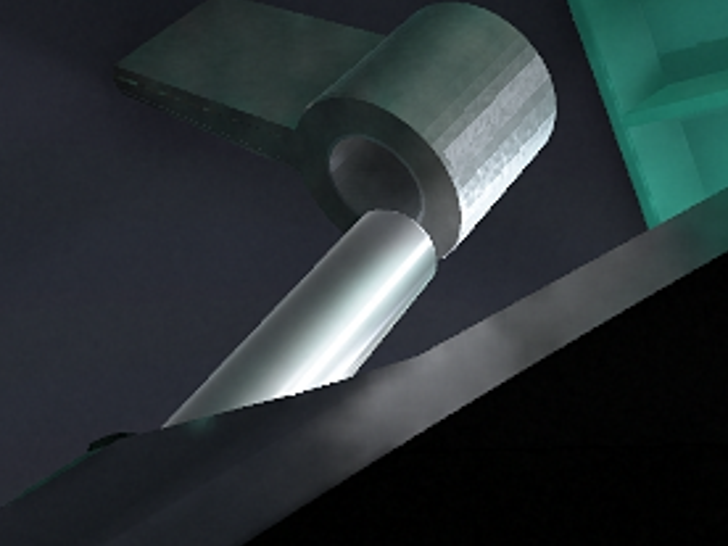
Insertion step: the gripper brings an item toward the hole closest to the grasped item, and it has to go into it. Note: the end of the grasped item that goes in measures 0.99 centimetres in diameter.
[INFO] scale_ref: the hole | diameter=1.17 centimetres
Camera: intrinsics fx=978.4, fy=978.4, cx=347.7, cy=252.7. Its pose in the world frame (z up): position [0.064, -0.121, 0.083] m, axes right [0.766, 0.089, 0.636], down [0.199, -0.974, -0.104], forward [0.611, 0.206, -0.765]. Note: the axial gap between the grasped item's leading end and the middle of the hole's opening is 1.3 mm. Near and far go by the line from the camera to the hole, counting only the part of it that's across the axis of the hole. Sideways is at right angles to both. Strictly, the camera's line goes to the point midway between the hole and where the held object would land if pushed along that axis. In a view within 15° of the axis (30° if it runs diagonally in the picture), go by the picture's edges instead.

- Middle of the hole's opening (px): (374, 184)
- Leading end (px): (400, 243)
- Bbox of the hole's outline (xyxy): [329, 137, 421, 229]
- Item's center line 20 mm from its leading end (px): (296, 361)
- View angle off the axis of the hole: 52.1°
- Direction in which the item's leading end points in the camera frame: [0.53, -0.57, 0.63]
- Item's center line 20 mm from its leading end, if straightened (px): (288, 365)
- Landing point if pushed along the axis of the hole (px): (406, 236)
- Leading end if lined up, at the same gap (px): (368, 191)
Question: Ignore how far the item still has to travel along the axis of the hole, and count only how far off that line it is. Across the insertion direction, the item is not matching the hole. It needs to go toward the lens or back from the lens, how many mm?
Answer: Toward the lens, 2.7 mm.
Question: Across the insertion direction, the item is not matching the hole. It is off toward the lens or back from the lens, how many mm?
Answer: Back from the lens, 2.7 mm.
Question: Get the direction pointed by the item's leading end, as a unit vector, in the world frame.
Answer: [0.68, 0.73, -0.08]
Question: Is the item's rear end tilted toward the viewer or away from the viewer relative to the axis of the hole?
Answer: Toward
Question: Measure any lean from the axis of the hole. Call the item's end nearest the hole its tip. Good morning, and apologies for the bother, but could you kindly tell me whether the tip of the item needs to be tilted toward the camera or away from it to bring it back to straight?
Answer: Toward
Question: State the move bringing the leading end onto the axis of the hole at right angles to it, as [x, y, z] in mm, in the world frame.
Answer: [-5.2, 4.6, 0.0]
